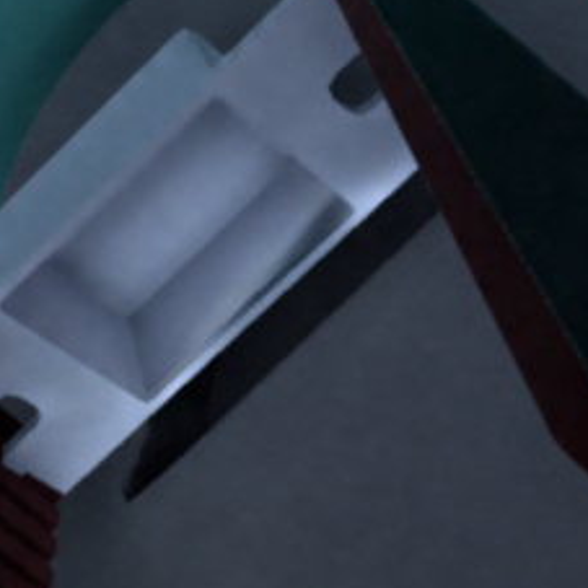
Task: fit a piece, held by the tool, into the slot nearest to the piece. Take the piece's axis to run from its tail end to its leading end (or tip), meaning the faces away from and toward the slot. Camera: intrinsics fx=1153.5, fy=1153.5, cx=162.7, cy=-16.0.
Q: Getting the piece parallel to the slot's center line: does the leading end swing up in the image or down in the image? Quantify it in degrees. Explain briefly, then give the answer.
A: Leading end at (244, 277)
20 mm back along its center line: (116, 178)
If it were straight, that would be at (135, 238)
The difference has a component of 50.5 px up in the image
At about 9.96 px/mm, that's 50.5 / 9.96 = 5.1 mm
Its tail end leans asin(5.1 / 20) = 15° that way, so its leading end points down in the image
=> up, 15°

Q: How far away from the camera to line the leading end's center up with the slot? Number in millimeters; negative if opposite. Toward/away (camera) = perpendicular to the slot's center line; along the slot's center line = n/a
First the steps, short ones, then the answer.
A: Leading end at (244, 277), slot at (276, 279)
Gap along the axis ≈ 8.5 mm
Pushed straight in, it lands at (283, 292)
Its miss has a component of 10.5 px toward the camera
Scale that way ≈ 7.28 px/mm
Offset = 10.5 / 7.28 = 1.4 mm
=> 1.4

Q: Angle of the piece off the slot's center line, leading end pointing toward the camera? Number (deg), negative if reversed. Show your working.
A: If it were straight, the piece would be seen about 35° from end-on
It's seen about 57° from end-on
Its tail end leans 57 - 35 = 22° away from the camera, so its leading end points toward the camera
=> 22

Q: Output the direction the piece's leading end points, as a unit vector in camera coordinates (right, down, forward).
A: [0.70, 0.62, 0.36]

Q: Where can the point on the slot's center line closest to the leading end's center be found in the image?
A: (237, 264)
